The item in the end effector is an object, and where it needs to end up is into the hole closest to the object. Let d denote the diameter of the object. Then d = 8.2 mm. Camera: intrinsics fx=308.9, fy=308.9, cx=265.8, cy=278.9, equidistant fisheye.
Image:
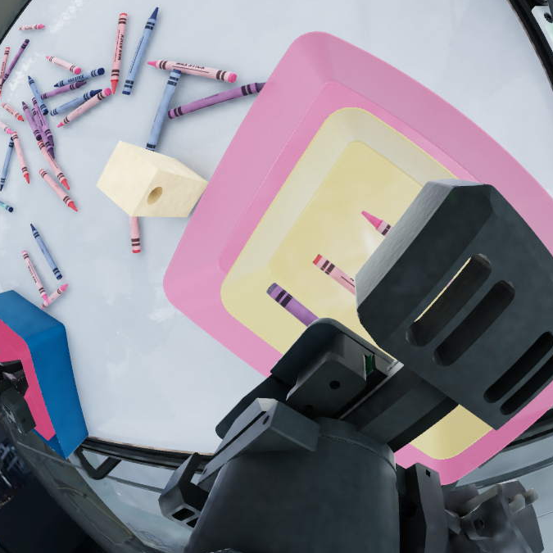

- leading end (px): [270, 287]
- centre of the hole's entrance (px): [154, 195]
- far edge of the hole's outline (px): [158, 198]
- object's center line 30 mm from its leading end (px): [310, 320]
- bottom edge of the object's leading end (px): [265, 292]
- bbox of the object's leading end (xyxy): [265, 281, 274, 292]
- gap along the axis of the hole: 92.6 mm
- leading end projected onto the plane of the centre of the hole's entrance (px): [157, 197]

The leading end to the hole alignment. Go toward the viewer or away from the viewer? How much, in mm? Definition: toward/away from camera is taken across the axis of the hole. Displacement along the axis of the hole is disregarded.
toward, 3.5 mm

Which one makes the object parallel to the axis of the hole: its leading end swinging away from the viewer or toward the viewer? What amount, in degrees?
toward, 4 degrees

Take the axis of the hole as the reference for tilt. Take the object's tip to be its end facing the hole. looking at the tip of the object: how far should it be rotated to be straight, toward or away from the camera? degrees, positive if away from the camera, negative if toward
-4°
